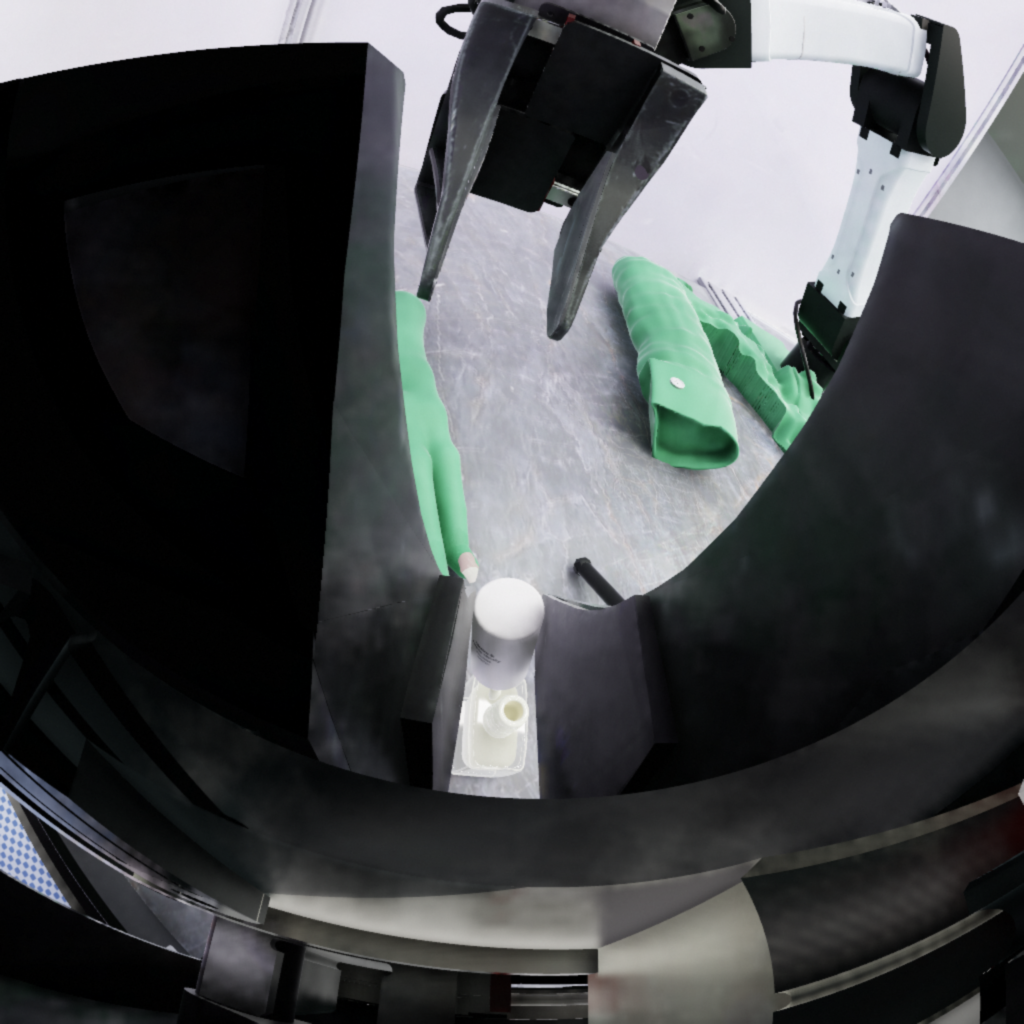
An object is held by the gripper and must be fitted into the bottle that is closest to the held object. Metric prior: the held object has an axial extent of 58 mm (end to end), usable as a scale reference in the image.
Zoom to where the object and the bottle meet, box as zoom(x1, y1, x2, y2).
zoom(420, 640, 570, 790)
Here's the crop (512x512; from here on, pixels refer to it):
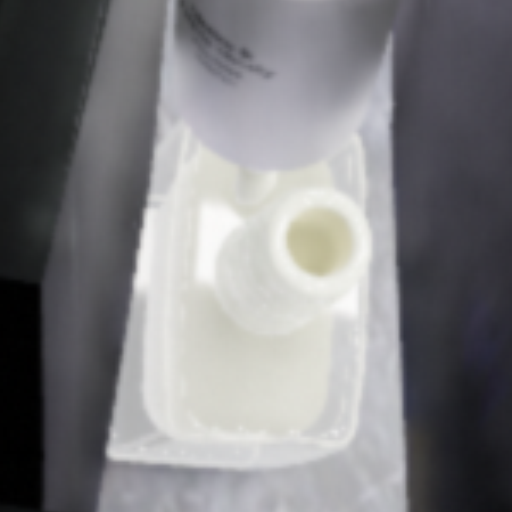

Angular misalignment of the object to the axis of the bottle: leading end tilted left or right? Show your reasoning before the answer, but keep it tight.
Leading end at [253, 193]
30 mm back along its center line: [274, 65]
If it were straight, that would be at [382, 84]
The difference has a component of 102.8 px left
At about 12.26 px/mm, that's 102.8 / 12.26 = 8.4 mm
Its back end leans asin(8.4 / 30) = 16° that way, so its leading end points right
=> right

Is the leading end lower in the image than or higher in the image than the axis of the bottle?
higher

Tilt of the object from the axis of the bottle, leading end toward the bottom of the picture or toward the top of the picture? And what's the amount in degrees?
down, 2 deg

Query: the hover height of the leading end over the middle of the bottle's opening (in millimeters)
1.7 mm

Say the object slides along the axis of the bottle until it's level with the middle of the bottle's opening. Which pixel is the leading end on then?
[247, 198]
